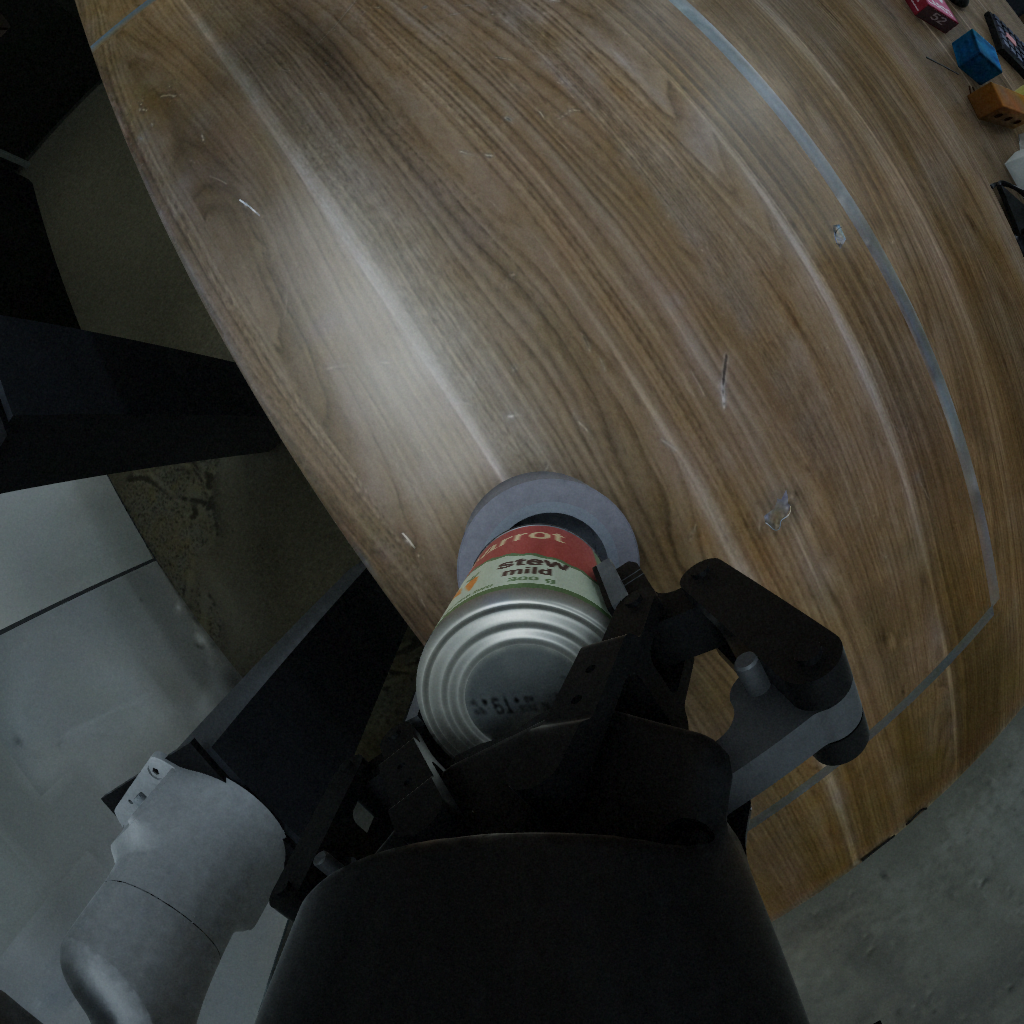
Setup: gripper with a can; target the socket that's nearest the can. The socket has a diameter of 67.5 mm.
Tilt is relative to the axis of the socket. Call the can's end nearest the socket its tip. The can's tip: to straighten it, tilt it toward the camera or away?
Toward, by 3°.

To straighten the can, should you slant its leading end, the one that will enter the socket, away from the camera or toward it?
toward

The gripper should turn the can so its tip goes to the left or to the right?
So the tip goes to the left.

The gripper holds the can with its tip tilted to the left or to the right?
The tip is tilted to the right.

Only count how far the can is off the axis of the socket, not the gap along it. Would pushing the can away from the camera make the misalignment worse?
No

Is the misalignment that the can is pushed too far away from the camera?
No
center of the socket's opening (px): [550, 571]
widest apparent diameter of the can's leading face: 140 px
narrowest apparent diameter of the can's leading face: 133 px
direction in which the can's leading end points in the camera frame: [0.08, -0.15, 0.99]
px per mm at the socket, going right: 1.8
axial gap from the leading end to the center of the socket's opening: 48.1 mm
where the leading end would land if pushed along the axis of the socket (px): [531, 565]
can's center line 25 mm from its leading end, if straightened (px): [543, 611]
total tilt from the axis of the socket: 7°
